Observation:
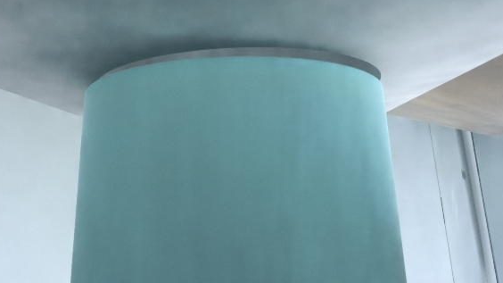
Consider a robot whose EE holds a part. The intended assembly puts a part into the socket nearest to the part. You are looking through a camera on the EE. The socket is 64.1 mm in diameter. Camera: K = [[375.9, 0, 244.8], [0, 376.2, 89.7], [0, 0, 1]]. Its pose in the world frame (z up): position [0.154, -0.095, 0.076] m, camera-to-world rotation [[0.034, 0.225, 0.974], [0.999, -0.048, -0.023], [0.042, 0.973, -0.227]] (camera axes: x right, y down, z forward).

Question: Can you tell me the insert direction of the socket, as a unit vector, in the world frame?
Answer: [0.00, 0.00, -1.00]
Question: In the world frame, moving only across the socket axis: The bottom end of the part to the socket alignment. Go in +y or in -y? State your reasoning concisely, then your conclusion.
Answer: Move right ≈ 1.0 mm, along [0.05, 1.00, 0.00]
Move away from the camera ≈ 3.4 mm, along [1.00, -0.05, 0.00]
y: 1.0 × 1.0 + 3.4 × -0.05 = 0.8 mm
Answer: +y
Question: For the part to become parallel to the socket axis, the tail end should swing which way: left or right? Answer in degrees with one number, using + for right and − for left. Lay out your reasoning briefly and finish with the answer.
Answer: Leading end at (235, 101)
30 mm back along its center line: (239, 242)
If it were straight, that would be at (240, 241)
The difference has a component of 1.7 px left
At about 4.78 px/mm, that's 1.7 / 4.78 = 0.4 mm
Its tail end leans asin(0.4 / 30) = 1° that way, so its leading end points right
Answer: +1
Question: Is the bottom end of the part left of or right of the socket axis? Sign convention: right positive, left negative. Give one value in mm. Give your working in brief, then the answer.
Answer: Leading end at (235, 101), socket at (239, 92)
Gap along the axis ≈ 2.8 mm
Pushed straight in, it lands at (235, 89)
Its miss has a component of 4.2 px left
Scale that way ≈ 4.27 px/mm
Offset = 4.2 / 4.27 = 1.0 mm
Answer: -1.0
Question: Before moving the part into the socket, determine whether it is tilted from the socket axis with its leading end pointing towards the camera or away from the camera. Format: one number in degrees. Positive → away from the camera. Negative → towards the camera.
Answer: +1
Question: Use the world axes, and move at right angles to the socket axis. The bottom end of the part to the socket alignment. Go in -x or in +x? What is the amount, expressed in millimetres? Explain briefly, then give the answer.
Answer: Move right ≈ 1.0 mm, along [0.05, 1.00, 0.00]
Move away from the camera ≈ 3.4 mm, along [1.00, -0.05, 0.00]
x: 1.0 × 0.05 + 3.4 × 1.0 = 3.4 mm
Answer: 3.4 mm +x
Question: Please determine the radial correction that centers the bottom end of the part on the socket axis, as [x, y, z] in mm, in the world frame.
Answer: [3.5, 0.8, 0.0]
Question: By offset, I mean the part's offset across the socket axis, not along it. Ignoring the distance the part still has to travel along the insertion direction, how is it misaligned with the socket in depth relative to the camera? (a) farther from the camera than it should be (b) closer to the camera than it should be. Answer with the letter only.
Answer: b
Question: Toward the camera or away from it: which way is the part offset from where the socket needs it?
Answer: Toward
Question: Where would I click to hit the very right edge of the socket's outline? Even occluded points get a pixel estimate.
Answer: (372, 87)
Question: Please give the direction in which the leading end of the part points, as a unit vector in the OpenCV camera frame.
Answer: [-0.03, -0.97, 0.24]
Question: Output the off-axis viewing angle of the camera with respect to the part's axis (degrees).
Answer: 78
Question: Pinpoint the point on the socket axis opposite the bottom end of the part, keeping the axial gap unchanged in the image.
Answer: (239, 104)
